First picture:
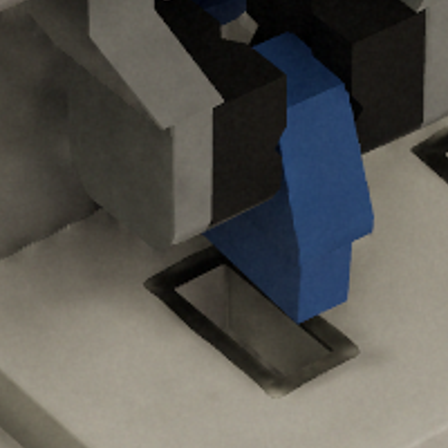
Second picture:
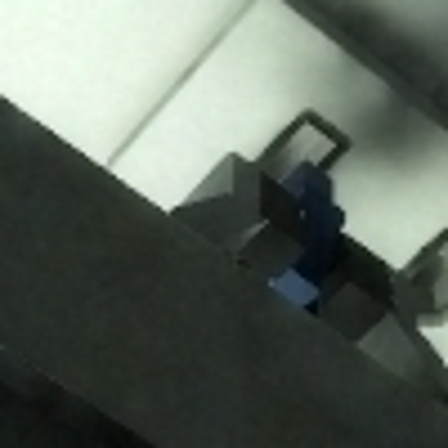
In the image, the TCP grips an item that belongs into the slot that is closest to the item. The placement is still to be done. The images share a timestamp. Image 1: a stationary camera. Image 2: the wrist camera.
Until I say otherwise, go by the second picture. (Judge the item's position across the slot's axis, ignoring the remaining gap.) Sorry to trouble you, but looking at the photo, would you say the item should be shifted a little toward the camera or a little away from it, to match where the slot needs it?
toward

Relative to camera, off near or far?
Far

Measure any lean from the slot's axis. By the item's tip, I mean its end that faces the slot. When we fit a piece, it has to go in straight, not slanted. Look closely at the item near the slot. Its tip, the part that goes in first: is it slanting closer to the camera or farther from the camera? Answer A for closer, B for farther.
A

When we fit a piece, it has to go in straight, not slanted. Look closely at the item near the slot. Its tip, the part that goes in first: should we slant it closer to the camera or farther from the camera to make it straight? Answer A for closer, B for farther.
B

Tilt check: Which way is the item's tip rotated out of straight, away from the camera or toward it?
The tip is rotated 4° toward the camera.
